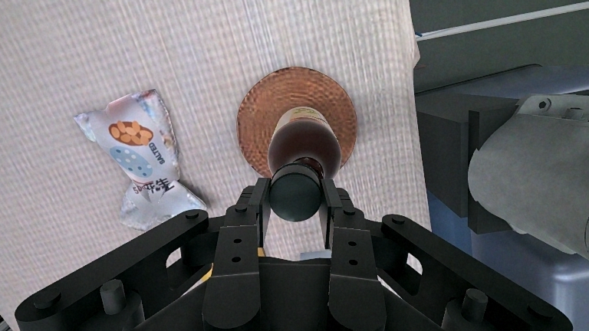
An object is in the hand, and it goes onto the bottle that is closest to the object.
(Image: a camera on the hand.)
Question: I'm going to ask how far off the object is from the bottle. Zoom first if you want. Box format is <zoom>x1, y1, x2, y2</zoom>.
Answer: <zoom>230, 130, 340, 240</zoom>
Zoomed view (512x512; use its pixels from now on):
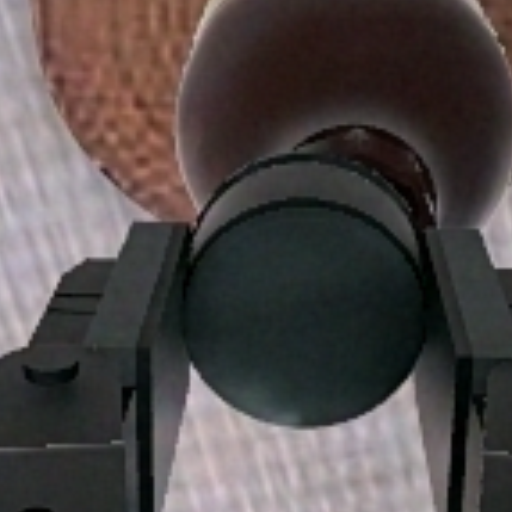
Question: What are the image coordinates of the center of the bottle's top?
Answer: [354, 234]
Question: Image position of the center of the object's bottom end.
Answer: [305, 262]
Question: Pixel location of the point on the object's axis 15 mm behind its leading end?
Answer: [303, 311]
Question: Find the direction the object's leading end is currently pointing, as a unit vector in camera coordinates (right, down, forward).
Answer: [0.02, -0.31, 0.95]
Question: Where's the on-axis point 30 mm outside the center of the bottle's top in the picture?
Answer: [361, 323]
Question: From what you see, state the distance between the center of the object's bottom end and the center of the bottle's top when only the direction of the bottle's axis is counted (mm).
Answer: 17 mm
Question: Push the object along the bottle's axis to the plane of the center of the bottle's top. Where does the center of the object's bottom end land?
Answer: [306, 218]
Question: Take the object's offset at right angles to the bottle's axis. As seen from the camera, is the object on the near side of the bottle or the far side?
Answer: near
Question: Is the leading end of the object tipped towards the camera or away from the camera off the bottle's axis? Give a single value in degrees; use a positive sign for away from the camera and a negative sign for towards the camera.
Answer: -1
